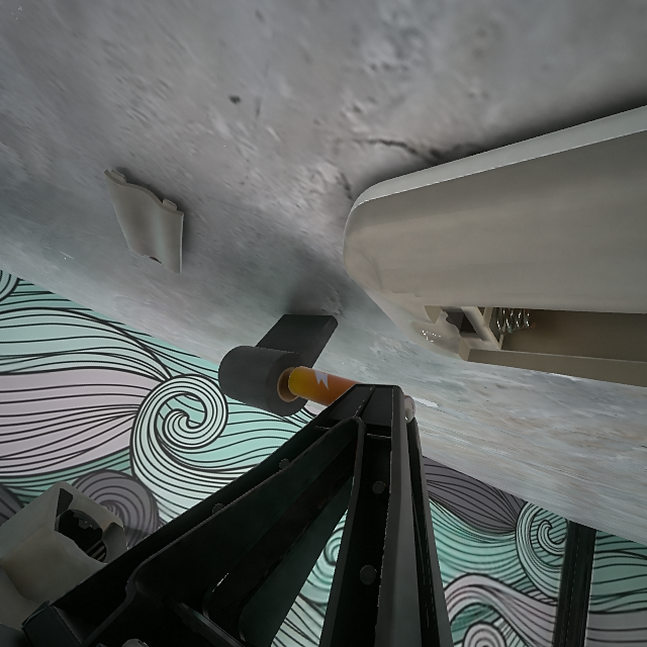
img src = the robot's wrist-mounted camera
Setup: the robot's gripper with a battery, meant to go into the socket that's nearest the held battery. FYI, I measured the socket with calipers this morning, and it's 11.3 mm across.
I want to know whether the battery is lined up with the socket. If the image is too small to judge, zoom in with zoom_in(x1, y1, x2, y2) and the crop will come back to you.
zoom_in(270, 320, 400, 450)
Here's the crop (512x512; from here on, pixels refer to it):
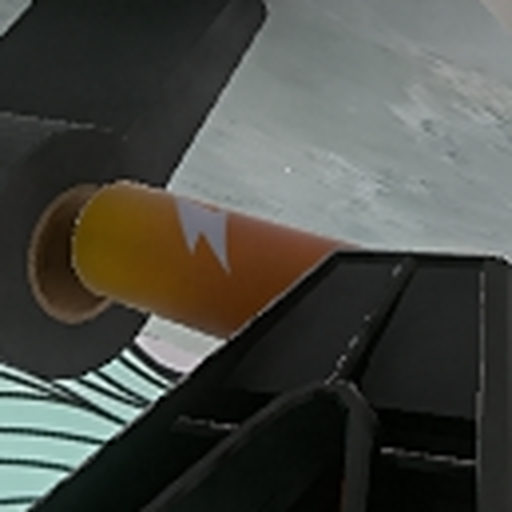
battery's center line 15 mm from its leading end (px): [232, 276]
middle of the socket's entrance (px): [82, 253]
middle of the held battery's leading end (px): [110, 236]
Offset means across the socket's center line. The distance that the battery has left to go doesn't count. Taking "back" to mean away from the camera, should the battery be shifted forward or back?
back
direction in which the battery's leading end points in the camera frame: [-0.72, -0.10, 0.69]
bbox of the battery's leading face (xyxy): [66, 179, 152, 293]
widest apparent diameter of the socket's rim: 123 px
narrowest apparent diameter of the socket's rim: 89 px
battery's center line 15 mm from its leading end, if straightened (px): [231, 264]
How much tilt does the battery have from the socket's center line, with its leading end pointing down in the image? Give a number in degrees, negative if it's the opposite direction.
-3
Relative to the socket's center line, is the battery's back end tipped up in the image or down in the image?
down
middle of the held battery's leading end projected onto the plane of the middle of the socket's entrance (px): [67, 226]
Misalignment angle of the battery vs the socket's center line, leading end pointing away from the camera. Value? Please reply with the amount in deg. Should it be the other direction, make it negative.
-2
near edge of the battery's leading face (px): [69, 226]
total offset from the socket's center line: 3.4 mm
